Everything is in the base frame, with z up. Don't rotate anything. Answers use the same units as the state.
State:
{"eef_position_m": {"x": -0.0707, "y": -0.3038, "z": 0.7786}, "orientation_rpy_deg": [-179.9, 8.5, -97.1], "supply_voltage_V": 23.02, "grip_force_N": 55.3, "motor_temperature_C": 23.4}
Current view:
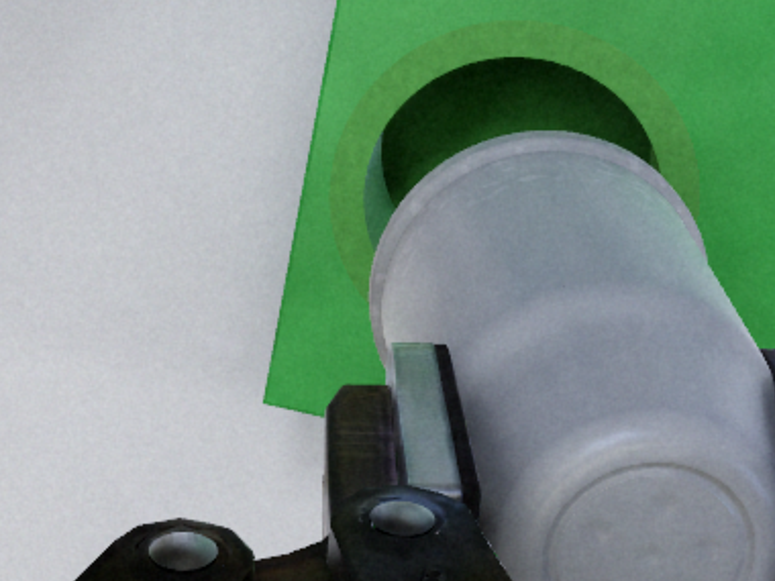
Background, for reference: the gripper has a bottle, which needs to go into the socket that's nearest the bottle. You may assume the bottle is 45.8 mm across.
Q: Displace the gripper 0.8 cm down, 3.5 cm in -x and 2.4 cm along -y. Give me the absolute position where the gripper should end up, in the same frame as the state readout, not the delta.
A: {"x": -0.1057, "y": -0.3278, "z": 0.7706}
